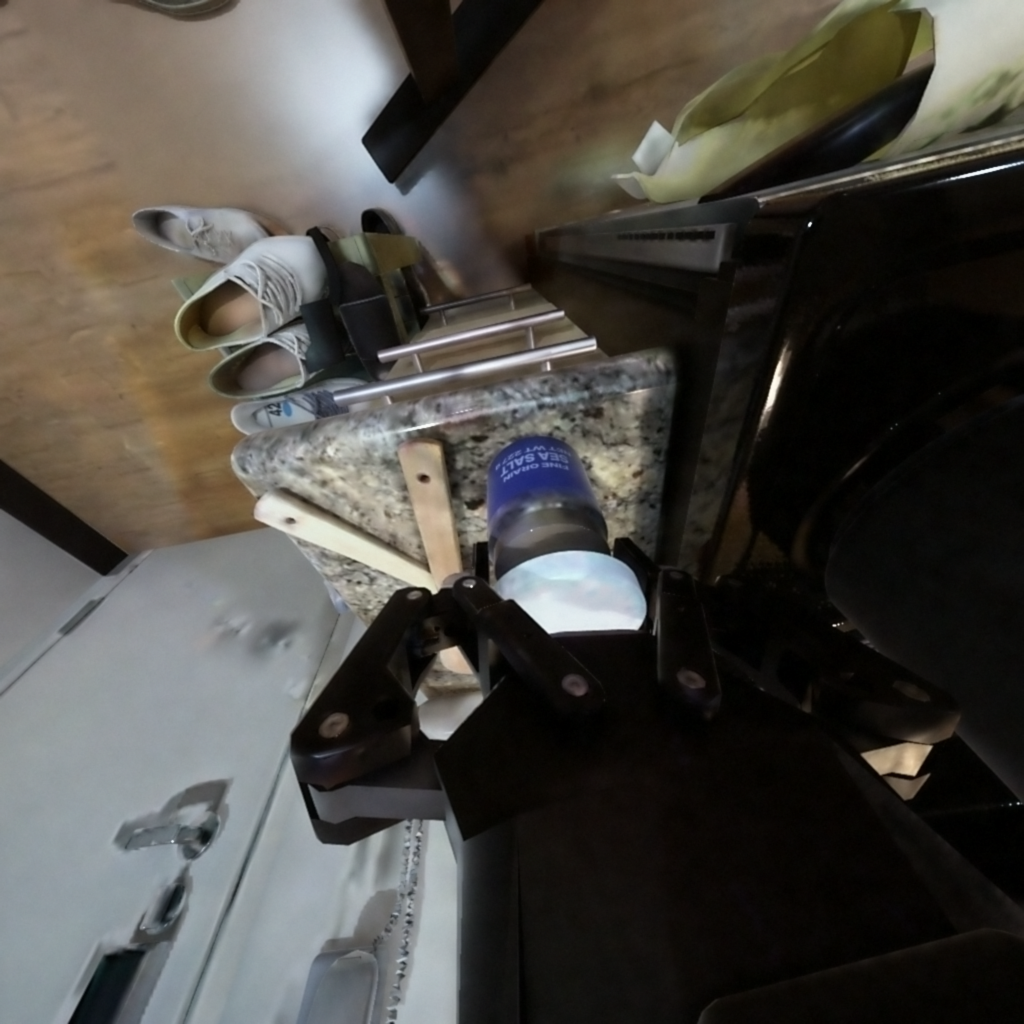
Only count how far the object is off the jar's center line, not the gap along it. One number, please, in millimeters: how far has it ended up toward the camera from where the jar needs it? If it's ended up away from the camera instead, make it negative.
+3.8 mm

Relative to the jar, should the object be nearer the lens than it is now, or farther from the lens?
Farther
